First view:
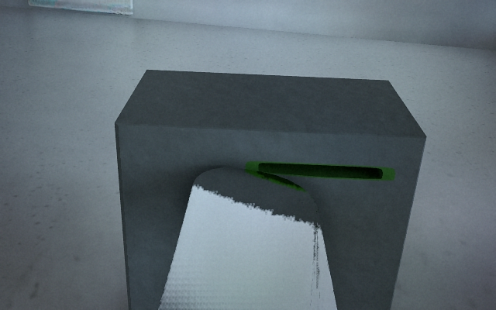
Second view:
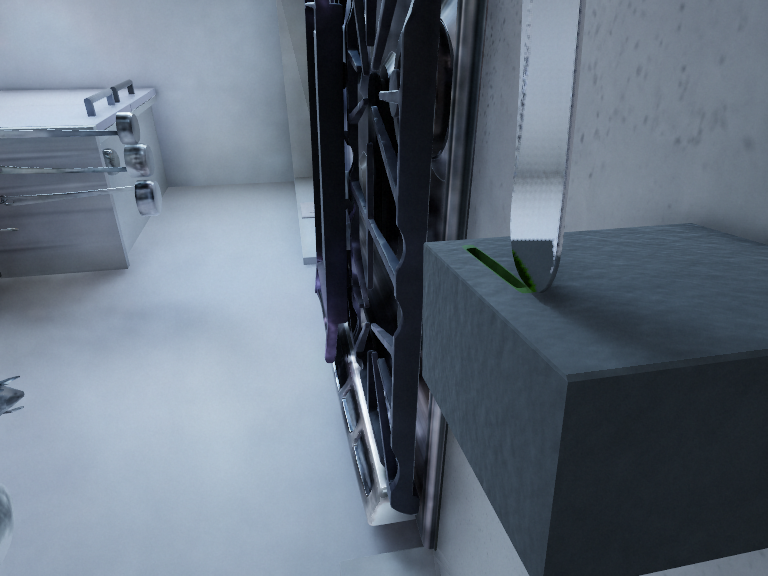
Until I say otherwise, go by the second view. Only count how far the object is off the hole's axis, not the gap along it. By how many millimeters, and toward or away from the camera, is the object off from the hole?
13.5 mm toward the camera.
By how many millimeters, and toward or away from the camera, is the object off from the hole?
13.5 mm toward the camera.
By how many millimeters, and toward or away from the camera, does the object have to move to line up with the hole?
13.5 mm away from the camera.
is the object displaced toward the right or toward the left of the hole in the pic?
toward the right
